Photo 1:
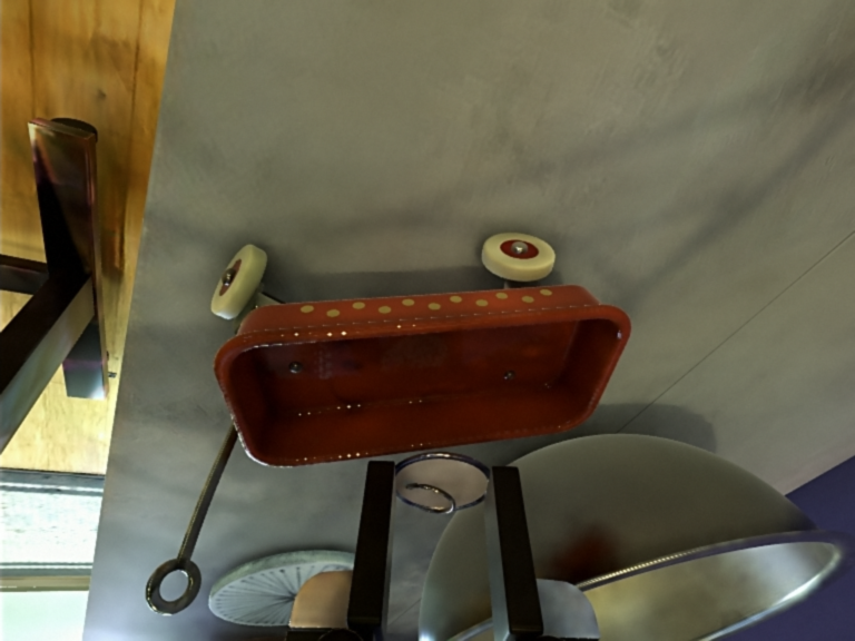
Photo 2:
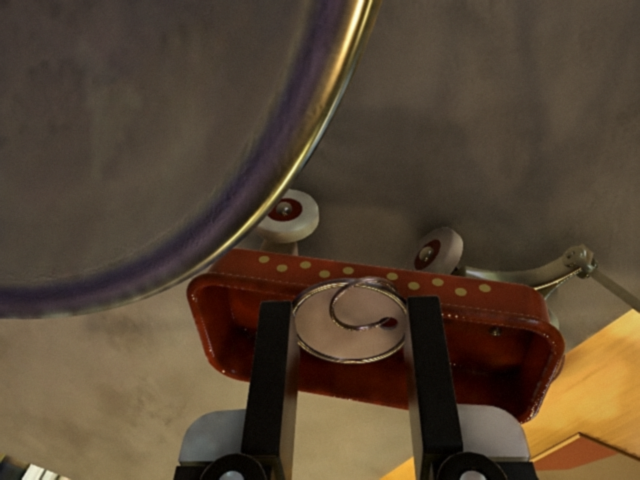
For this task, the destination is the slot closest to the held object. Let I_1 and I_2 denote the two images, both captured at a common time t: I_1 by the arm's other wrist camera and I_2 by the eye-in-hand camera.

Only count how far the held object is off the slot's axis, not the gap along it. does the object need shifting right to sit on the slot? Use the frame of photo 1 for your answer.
yes
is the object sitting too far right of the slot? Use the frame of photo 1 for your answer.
no
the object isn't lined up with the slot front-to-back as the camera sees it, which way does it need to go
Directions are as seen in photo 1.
forward, toward the camera
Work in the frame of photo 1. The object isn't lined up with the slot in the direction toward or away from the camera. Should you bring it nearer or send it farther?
Nearer
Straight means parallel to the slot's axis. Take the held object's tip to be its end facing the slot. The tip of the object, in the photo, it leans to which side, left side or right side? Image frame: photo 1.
right
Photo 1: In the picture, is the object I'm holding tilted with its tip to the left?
No
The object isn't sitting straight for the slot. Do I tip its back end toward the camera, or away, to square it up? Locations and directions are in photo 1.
Away
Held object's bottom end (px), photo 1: (438, 478)
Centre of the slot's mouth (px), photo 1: (436, 396)
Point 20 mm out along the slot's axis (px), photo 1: (453, 464)
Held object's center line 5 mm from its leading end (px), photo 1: (438, 495)
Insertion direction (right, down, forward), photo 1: [-0.17, -0.63, 0.75]
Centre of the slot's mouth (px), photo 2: (361, 357)
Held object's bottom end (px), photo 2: (353, 316)
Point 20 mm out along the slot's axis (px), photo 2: (348, 421)
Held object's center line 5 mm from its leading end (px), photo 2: (353, 333)
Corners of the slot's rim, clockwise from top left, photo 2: (189, 282), (559, 335), (522, 427), (217, 374)
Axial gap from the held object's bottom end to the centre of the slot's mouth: 7.7 mm
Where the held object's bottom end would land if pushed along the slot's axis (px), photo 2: (359, 293)
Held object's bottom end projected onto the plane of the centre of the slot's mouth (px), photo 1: (433, 454)
